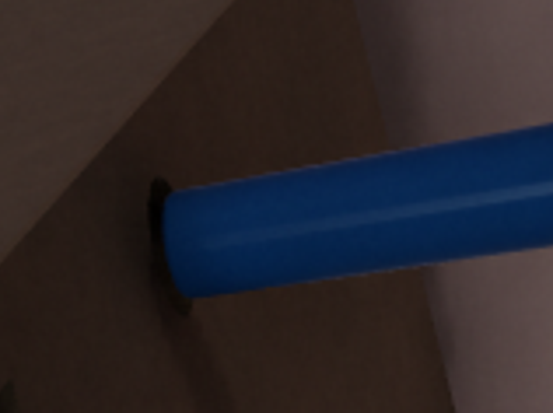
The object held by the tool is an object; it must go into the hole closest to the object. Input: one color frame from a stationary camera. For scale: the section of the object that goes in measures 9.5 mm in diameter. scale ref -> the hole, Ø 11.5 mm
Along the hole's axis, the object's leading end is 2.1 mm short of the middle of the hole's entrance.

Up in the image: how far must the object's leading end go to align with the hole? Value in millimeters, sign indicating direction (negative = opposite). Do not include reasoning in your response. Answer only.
0
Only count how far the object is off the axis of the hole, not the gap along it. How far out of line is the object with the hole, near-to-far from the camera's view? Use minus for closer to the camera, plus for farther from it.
-7 mm
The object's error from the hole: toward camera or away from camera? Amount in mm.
Toward camera, 7 mm.
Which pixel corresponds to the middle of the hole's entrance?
x=171, y=246
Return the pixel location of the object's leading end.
x=174, y=246
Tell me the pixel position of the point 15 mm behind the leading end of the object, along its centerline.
x=355, y=216
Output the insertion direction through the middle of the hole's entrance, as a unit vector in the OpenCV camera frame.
[-0.96, 0.18, 0.23]
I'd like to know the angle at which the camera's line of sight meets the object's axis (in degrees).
75
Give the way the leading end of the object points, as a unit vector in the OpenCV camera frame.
[-0.96, 0.15, 0.22]
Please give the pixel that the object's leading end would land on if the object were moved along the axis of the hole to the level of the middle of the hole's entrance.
x=149, y=251
